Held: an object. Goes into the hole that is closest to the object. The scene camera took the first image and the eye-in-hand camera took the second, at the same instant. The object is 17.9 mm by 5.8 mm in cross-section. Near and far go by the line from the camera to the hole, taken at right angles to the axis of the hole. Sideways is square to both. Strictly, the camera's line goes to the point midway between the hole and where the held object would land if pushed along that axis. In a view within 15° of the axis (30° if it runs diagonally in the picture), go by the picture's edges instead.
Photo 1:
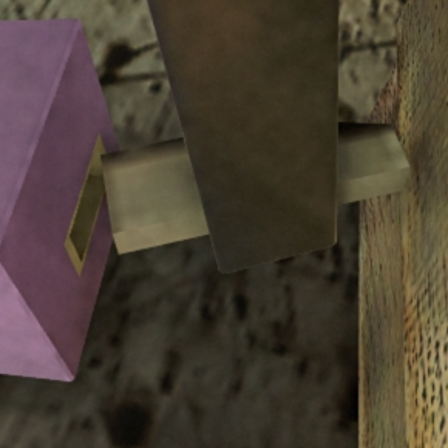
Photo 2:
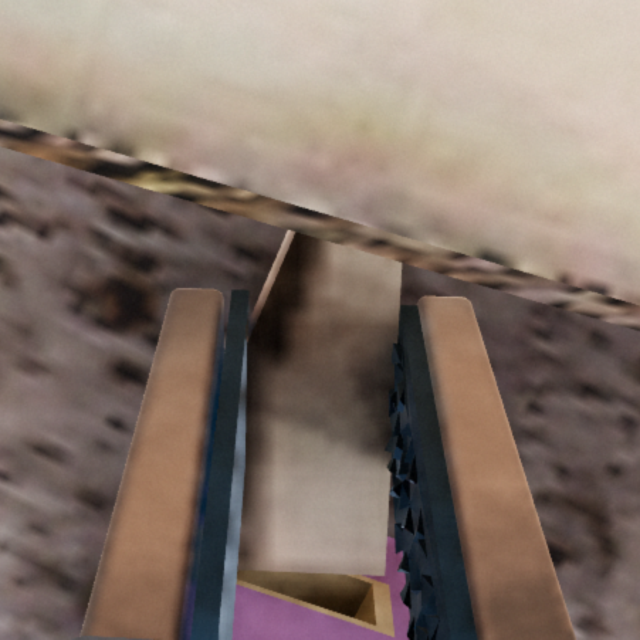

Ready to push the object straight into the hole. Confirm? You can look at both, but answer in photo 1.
Not yet. Swing the object's tail end 15° toward the bottom of the picture and 14° toward the viewer, pivoting on its leading end. Then slide it straight in.

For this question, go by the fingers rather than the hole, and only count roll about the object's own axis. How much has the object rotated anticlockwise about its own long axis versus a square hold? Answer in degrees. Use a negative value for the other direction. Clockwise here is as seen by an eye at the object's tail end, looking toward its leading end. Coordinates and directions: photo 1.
1
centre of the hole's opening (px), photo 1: (89, 204)
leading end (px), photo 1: (109, 203)
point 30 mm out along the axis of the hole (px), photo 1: (261, 211)
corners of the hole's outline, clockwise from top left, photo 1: (97, 146), (107, 175), (81, 262), (69, 236)
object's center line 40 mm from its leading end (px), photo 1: (336, 154)
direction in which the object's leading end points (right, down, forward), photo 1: [-0.98, 0.20, 0.05]
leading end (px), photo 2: (310, 558)
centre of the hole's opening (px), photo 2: (302, 579)
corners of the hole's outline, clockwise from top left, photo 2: (230, 535), (372, 583), (376, 625), (227, 575)
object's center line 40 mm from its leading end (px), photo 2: (322, 262)
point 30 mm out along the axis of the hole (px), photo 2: (399, 389)
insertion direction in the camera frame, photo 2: [-0.35, 0.85, 0.39]
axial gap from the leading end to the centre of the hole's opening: 3.5 mm
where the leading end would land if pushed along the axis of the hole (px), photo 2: (300, 578)
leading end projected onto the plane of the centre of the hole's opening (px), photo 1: (89, 203)
